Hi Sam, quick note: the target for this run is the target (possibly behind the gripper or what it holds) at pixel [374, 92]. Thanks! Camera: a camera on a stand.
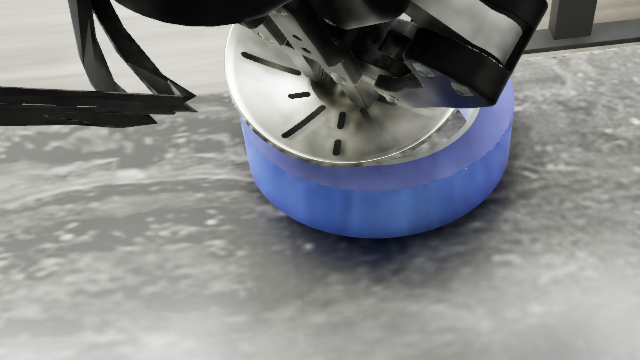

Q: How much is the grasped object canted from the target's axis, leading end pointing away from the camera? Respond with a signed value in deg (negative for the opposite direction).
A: 21

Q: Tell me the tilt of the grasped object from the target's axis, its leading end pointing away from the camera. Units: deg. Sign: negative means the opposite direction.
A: 21

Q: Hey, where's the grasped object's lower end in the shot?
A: (349, 78)

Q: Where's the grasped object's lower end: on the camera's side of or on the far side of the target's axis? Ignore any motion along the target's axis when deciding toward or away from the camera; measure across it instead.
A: camera's side

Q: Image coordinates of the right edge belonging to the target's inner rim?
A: (475, 86)

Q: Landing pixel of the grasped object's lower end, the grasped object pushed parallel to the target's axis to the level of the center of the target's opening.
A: (351, 113)

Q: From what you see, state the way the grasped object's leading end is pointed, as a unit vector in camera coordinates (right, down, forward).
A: [0.07, 0.40, 0.92]

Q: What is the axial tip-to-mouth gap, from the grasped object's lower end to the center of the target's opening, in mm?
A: 16.9
